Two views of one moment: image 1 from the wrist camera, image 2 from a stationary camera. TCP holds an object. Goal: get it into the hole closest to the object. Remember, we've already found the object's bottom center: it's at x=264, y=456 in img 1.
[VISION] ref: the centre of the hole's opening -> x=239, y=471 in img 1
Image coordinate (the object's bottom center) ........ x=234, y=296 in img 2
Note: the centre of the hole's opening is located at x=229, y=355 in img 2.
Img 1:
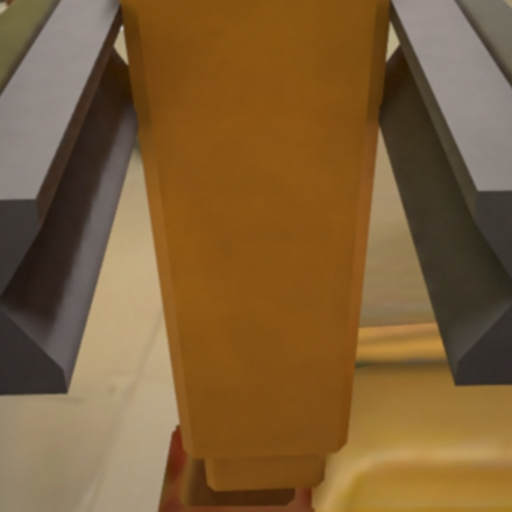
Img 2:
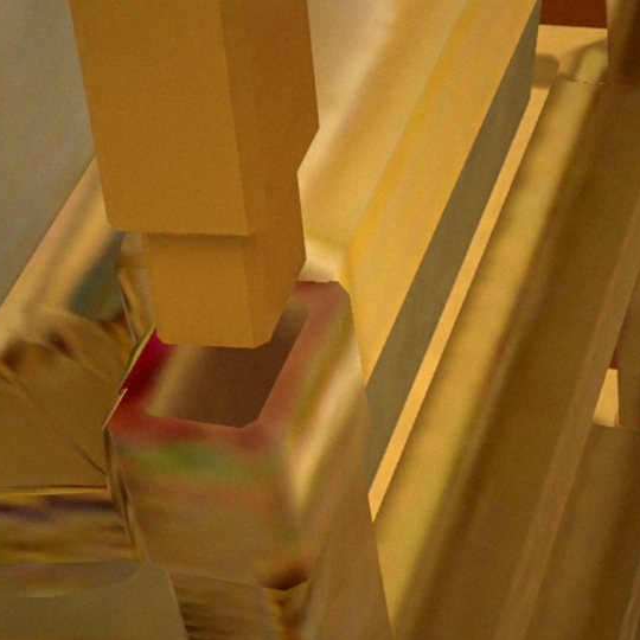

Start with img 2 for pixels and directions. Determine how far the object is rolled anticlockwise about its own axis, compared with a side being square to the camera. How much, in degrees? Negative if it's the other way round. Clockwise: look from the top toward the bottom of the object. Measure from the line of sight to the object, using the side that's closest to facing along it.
-19.1
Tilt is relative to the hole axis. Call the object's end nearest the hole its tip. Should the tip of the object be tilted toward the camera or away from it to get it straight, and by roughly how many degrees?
Away from the camera, 8.9°
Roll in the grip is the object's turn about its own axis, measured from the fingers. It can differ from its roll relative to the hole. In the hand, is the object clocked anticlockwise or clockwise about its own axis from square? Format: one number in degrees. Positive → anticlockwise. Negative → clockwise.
+1.0
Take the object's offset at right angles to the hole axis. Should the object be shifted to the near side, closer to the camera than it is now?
Yes
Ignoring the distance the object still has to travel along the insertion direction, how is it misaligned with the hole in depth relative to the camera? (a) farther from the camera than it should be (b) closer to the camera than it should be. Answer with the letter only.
a
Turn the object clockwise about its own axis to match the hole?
Yes
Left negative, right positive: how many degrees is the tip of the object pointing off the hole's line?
-4.2°
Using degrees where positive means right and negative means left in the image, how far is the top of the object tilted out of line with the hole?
4.2°
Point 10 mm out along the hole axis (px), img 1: x=230, y=449
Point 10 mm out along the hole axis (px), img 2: x=217, y=302
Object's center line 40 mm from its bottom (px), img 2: x=198, y=32
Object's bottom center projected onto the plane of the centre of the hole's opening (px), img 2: x=239, y=323
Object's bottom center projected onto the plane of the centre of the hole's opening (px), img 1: x=268, y=467
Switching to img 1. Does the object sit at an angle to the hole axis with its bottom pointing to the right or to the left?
Left
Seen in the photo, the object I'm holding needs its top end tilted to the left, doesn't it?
Yes
